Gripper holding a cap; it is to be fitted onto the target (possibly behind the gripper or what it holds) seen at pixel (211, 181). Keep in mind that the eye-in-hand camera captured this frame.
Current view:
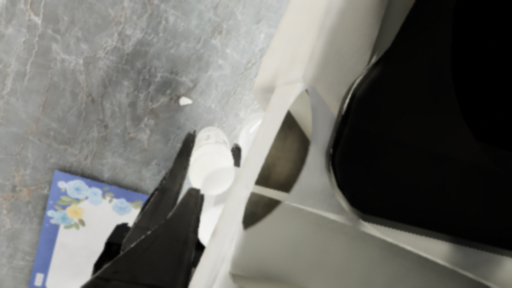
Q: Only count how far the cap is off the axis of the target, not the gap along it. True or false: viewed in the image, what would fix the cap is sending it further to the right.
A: False

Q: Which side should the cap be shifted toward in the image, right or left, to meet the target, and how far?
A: Left, 8.1 mm

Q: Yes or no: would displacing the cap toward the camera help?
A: No

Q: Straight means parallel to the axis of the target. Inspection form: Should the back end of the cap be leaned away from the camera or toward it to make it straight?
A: The back end should be leaned 4° toward the camera.
